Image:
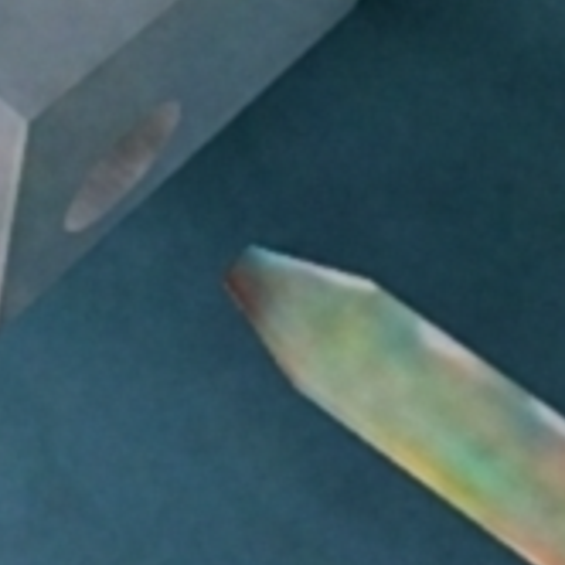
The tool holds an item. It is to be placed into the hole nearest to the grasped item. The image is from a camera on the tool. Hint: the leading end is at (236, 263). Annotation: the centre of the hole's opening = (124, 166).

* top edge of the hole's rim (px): (179, 103)
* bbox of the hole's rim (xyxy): [65, 100, 180, 231]
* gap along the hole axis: 12.8 mm
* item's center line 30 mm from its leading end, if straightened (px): (496, 489)
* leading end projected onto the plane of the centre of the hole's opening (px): (133, 174)
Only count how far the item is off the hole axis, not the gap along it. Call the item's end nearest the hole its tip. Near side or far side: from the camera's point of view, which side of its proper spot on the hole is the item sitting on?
Far side
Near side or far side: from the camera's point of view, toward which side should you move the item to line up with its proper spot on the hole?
Near side
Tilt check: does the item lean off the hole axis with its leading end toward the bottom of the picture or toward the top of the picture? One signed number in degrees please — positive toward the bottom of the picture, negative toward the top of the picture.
5
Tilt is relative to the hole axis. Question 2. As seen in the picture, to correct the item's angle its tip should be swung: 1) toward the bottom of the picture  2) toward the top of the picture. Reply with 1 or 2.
2
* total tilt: 5°
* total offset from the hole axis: 4.5 mm
